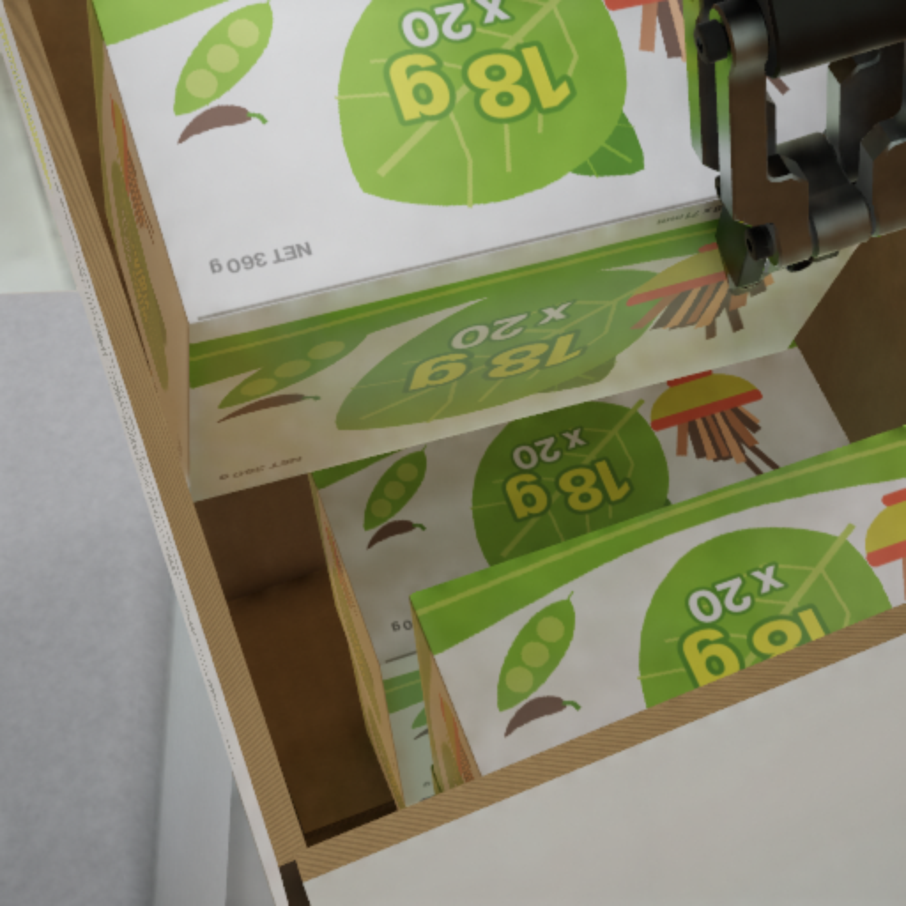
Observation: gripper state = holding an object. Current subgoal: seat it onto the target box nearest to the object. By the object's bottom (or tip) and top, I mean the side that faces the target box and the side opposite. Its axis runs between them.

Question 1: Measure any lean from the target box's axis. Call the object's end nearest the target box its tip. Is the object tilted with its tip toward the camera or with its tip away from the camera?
It's tilted 12° with its tip away from the camera.
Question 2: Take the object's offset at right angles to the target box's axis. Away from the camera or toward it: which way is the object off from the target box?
toward
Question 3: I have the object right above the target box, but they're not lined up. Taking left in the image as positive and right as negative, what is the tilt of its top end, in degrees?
-10°
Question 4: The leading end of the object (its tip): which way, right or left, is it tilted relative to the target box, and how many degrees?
Left, 10°
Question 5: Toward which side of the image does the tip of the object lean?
Left
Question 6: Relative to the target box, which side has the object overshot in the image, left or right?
Left
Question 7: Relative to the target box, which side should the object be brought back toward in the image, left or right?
Right
